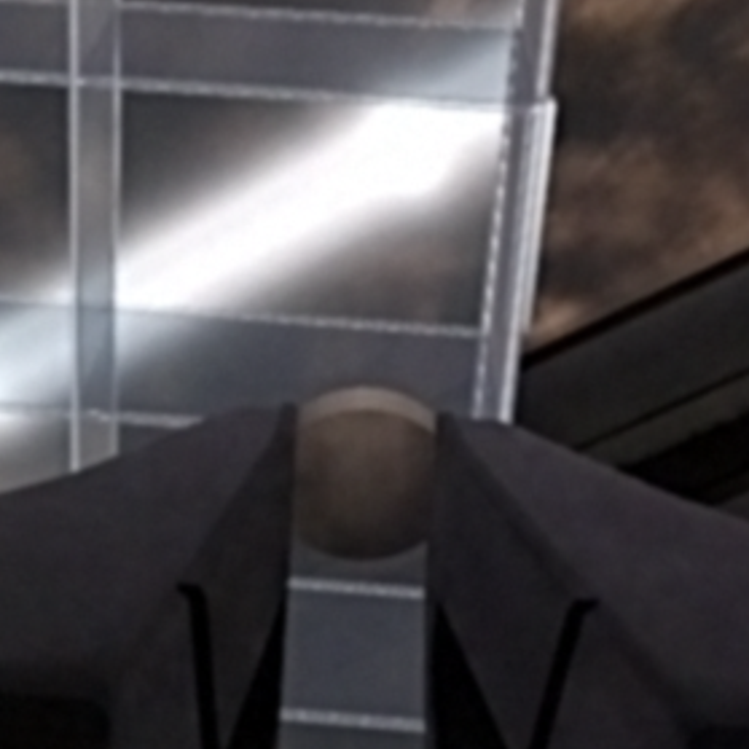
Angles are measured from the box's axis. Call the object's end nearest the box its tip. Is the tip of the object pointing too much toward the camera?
Yes
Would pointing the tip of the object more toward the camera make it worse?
Yes
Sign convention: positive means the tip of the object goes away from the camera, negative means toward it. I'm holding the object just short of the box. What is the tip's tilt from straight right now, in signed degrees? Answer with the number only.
-7
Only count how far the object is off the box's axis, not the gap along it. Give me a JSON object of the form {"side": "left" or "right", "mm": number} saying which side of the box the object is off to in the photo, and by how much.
{"side": "right", "mm": 6.1}
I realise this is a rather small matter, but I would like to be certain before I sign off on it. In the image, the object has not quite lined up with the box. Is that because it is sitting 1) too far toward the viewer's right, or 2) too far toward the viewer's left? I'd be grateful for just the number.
1
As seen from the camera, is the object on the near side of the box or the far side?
far
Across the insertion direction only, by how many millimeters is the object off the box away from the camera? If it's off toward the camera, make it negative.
+7.9 mm
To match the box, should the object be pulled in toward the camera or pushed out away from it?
Pulled in
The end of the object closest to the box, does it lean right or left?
It leans left.
